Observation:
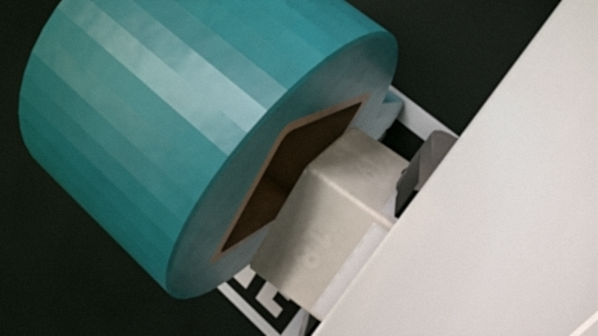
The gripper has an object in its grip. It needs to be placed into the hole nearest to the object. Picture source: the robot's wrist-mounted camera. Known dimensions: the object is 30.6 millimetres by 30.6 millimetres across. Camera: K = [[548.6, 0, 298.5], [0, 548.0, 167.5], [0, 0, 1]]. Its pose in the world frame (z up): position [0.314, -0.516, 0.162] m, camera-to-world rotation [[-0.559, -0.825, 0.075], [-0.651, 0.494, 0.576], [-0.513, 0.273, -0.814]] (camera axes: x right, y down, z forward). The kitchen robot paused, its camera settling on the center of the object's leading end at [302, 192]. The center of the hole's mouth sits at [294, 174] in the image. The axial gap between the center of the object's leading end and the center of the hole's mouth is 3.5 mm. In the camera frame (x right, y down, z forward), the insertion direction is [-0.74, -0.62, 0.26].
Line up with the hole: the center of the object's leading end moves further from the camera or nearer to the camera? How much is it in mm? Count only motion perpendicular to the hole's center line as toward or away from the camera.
2.8 mm nearer

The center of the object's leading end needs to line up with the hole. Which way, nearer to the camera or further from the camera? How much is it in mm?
2.8 mm nearer

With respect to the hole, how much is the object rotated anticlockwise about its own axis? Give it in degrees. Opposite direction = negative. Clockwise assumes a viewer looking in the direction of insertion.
-1

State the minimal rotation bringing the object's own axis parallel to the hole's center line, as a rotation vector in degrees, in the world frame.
[-3, 8, -1]

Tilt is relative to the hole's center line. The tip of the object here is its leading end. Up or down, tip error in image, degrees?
Down 5°

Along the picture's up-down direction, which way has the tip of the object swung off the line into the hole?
Downward

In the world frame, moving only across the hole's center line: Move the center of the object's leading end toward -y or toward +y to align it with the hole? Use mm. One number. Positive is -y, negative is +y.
3.0

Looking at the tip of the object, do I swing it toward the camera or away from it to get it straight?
Away

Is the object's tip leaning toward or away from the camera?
It's leaning toward the camera.

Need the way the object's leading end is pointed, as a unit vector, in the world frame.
[0.93, 0.33, 0.14]

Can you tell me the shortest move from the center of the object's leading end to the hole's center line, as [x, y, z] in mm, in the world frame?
[1.0, -3.0, 1.3]
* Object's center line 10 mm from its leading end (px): [338, 217]
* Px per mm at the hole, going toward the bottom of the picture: 4.4
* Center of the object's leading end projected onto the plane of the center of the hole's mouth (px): [291, 183]
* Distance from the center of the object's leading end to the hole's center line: 3.4 mm
